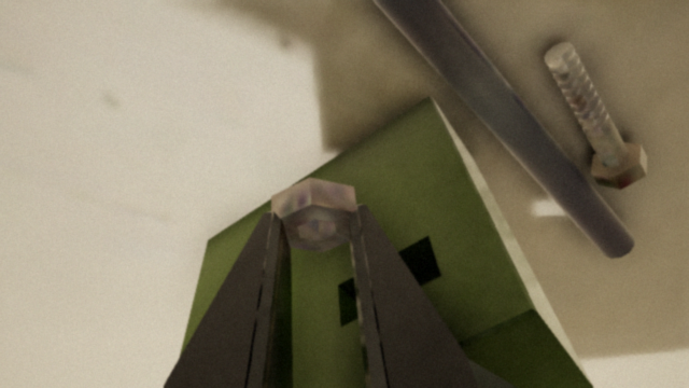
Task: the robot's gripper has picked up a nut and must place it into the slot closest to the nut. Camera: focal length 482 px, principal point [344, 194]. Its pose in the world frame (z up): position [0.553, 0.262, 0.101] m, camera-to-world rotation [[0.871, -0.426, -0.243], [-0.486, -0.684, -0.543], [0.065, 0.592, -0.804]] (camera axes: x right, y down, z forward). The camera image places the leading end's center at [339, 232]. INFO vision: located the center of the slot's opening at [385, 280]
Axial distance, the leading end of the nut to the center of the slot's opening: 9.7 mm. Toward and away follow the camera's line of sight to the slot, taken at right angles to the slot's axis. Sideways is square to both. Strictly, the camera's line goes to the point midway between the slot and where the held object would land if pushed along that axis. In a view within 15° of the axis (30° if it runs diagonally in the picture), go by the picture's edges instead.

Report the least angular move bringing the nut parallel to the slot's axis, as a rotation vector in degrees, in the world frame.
[-16, -2, -1]
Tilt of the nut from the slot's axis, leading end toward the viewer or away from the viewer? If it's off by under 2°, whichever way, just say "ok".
Away
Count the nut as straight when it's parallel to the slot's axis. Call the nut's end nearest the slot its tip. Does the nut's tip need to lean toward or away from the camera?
It needs to lean toward the camera.
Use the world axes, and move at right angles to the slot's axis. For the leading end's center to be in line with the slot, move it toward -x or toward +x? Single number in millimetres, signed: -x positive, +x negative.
-1.0
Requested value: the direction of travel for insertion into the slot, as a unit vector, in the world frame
[0.11, -0.99, 0.00]
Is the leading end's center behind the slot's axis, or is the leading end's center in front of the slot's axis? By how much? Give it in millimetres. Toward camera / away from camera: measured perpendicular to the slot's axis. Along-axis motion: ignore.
Behind, 2.8 mm
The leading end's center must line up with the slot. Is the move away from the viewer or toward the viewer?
Toward
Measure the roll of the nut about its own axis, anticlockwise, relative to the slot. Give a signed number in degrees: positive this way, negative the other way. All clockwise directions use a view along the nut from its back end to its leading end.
-10
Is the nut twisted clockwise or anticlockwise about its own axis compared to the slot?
Clockwise
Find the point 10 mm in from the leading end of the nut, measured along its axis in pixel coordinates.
[294, 202]
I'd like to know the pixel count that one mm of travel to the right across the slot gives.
6.9
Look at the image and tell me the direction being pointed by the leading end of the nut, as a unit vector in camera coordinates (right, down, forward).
[0.56, 0.43, 0.71]
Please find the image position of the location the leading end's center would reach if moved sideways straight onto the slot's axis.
[346, 241]
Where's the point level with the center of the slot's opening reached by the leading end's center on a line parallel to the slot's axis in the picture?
[377, 270]
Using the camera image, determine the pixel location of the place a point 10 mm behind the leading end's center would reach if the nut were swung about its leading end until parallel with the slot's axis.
[293, 186]
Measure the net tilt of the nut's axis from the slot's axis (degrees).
16°
